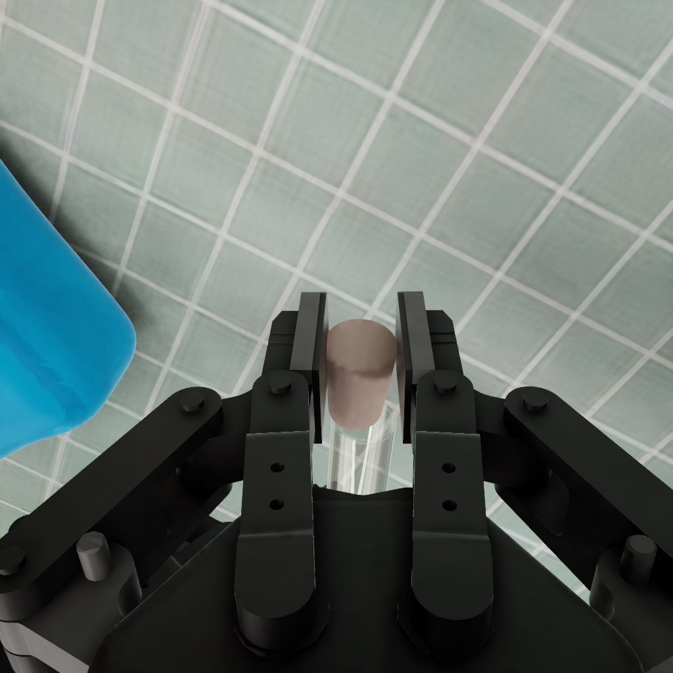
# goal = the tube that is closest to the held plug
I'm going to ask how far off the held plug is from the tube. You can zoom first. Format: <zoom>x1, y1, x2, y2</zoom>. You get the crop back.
<zoom>290, 320, 490, 520</zoom>
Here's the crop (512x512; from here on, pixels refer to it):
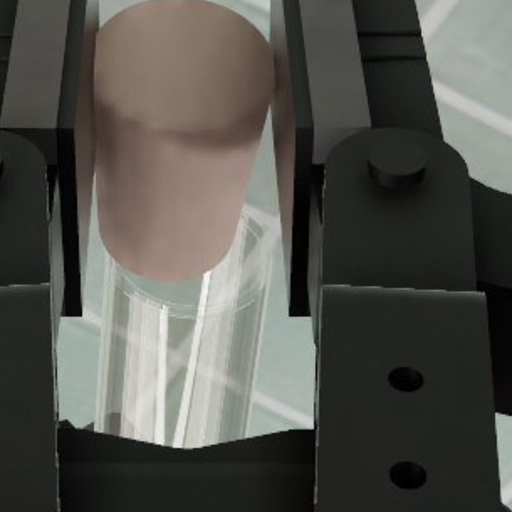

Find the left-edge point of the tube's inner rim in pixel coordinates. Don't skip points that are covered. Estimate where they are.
[116, 241]

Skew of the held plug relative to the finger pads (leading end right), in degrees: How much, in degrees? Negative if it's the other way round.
-4

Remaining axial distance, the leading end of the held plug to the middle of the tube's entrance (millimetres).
2.4 mm

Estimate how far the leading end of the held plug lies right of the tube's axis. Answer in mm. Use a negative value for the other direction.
-2.9

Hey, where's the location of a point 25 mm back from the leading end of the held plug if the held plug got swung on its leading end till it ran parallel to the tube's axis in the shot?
[182, 58]

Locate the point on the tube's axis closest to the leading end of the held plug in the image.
[191, 234]

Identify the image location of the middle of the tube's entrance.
[189, 249]

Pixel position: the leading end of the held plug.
[166, 229]

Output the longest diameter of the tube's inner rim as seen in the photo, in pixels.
148 px

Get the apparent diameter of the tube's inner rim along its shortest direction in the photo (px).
104 px

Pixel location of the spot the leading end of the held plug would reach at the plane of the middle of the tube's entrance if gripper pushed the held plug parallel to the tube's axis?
[165, 244]

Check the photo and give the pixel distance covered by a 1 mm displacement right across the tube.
8.8

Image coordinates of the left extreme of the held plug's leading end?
[97, 222]

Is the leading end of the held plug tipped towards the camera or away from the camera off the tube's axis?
Away

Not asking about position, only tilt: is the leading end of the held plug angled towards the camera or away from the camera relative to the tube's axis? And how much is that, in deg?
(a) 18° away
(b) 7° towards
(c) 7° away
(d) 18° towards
c

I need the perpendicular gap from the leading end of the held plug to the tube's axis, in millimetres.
2.9 mm
